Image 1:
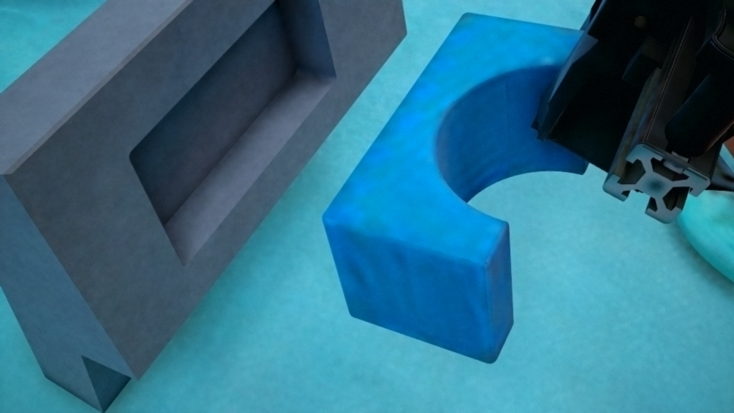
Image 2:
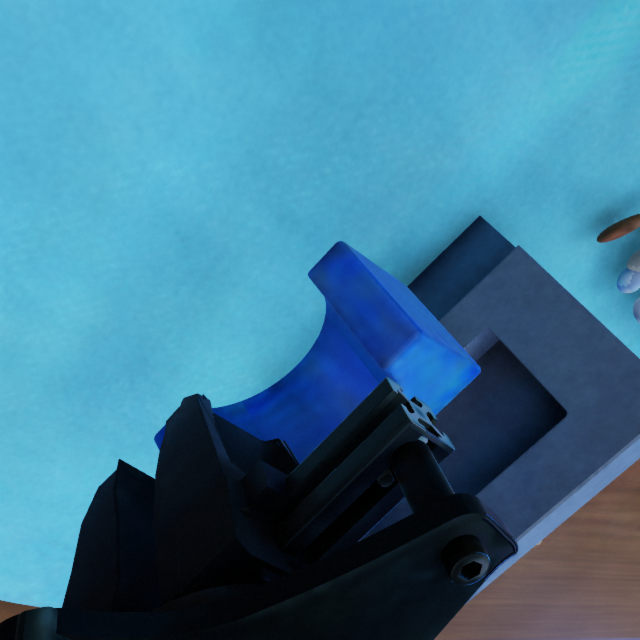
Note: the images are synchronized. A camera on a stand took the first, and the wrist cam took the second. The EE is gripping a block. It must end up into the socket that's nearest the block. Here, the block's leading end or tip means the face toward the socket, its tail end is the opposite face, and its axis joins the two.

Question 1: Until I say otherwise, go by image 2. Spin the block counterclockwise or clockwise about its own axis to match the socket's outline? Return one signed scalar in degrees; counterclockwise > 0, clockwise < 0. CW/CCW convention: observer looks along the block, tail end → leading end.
-0.9
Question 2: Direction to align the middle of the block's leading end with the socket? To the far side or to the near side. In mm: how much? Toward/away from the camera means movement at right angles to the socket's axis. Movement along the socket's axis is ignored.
near side, 7 mm
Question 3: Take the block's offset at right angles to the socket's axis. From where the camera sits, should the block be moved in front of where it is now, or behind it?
in front
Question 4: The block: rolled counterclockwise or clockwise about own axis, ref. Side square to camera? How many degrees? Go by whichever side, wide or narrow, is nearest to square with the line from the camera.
clockwise, 28.8°
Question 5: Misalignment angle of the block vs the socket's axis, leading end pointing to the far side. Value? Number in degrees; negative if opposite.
-1.1
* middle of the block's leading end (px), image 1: (407,158)
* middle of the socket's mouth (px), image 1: (248,111)
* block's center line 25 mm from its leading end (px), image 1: (529,190)
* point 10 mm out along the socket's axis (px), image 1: (289,121)
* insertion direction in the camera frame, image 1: [-0.86, -0.25, 0.43]
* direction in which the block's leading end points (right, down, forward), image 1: [-0.87, -0.26, 0.42]
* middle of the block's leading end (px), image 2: (350,416)
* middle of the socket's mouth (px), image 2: (436,448)
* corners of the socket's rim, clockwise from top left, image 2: (323,478), (487,326), (569,413), (384,574)
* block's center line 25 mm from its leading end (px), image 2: (287,392)
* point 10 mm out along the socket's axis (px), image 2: (420,442)
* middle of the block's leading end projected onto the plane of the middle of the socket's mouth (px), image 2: (412,440)
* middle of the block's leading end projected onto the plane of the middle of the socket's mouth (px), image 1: (266,121)
